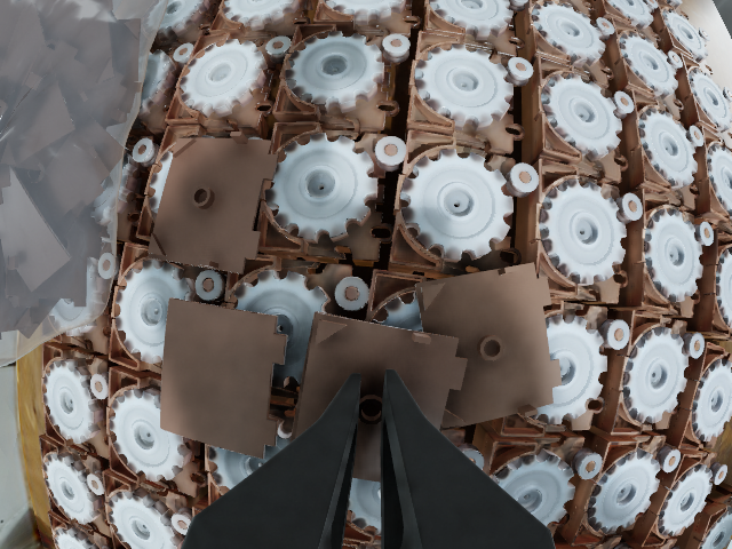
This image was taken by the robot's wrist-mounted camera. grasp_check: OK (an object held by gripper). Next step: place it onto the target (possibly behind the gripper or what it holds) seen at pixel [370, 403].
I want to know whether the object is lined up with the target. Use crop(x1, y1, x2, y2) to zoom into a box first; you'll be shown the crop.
crop(210, 169, 590, 549)
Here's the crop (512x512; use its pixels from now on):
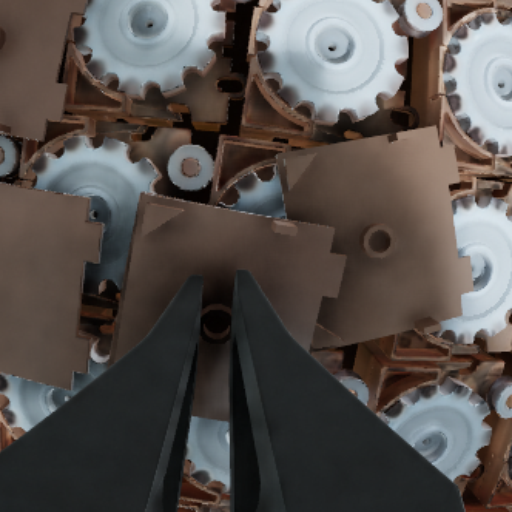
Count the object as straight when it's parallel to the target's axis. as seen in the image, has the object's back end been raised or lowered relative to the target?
it's been lowered.
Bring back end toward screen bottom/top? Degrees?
Toward screen top, 3.8°
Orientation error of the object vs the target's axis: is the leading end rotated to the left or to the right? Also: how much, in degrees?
1.7° left
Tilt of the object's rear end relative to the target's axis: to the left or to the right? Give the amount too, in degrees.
1.7° right
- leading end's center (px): (226, 321)
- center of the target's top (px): (216, 315)
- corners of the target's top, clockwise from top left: (139, 189), (336, 228), (288, 425), (102, 387)
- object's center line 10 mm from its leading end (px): (227, 334)
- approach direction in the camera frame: [0.05, 0.10, 0.99]
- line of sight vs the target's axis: 14.8°
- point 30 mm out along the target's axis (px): (210, 351)
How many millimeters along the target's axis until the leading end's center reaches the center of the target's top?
Hard to tell when looking along the axis: about 0 to 11 mm. A side view would help.
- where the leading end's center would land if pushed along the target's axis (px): (226, 315)
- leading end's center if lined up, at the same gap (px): (215, 320)
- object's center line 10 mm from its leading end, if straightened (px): (225, 332)
